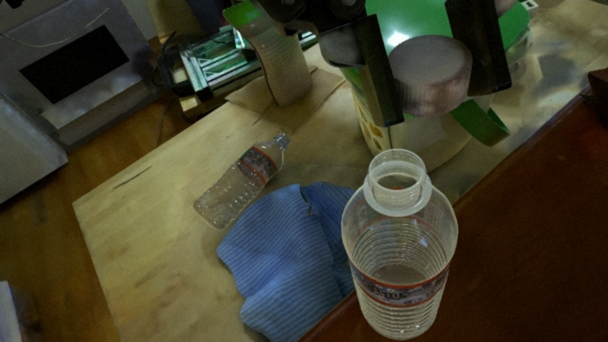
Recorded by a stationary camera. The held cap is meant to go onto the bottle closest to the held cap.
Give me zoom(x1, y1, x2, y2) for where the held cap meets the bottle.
zoom(310, 40, 500, 230)
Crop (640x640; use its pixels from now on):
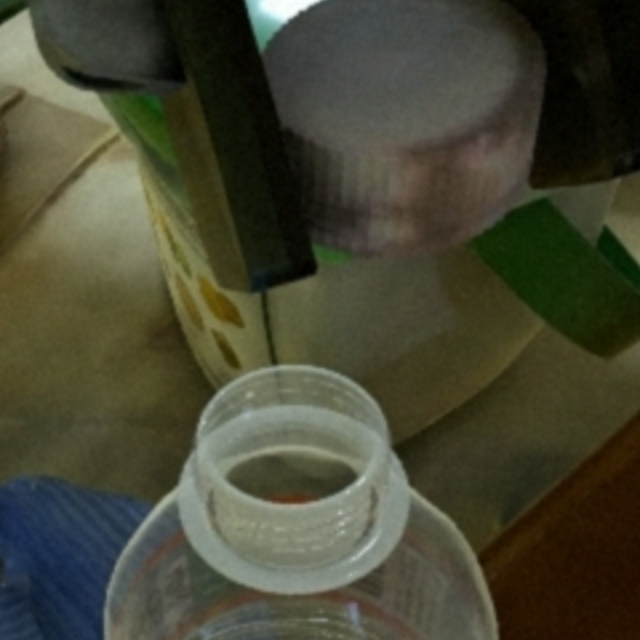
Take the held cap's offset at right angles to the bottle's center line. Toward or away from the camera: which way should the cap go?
Toward the camera
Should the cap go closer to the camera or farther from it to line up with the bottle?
Closer
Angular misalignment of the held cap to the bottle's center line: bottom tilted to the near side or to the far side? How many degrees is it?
Far side, 1°
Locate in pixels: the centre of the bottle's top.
(290,435)
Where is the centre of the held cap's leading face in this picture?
(388,165)
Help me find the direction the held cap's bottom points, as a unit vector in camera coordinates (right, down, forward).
[0.21, 0.57, 0.79]
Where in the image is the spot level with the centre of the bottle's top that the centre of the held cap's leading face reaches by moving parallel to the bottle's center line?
(373,352)
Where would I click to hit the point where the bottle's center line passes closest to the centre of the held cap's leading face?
(289,257)
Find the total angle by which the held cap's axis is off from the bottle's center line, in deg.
1°
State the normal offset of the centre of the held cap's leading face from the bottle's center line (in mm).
18.0 mm
